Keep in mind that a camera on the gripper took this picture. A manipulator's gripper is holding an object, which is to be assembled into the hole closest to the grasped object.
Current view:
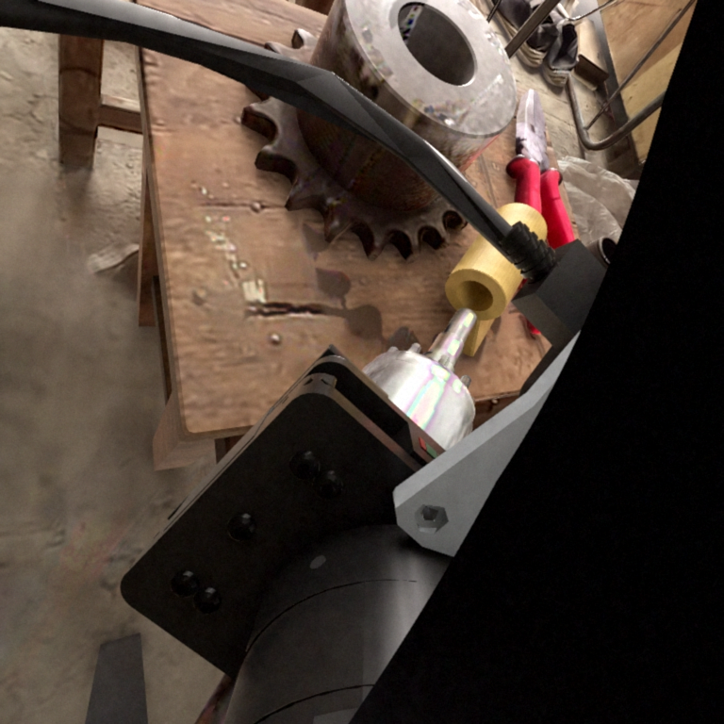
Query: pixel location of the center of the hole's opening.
[474, 296]
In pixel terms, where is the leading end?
[466, 315]
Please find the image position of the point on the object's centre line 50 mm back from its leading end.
[425, 383]
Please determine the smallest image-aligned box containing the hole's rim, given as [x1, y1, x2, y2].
[456, 280, 493, 311]
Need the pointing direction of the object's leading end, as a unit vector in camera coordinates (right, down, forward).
[0.50, -0.67, 0.55]
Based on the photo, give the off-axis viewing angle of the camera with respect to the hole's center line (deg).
45.4°
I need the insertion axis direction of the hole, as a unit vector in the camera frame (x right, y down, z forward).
[0.53, -0.69, 0.49]
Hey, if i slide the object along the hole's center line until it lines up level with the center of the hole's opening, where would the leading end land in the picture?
[471, 308]
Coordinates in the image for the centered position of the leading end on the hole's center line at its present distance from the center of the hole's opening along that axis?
[469, 303]
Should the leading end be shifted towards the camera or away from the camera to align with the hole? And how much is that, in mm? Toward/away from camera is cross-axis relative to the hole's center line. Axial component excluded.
towards, 8.8 mm
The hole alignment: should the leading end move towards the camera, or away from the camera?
towards
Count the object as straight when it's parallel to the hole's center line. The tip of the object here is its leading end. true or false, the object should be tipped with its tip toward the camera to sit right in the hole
true
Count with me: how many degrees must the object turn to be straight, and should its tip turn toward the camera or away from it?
3.3 degrees, toward the camera.
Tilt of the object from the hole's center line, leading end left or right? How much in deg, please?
left, 1.1°
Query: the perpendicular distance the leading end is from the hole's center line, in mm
9.0 mm
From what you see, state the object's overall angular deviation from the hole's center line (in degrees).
3.5°
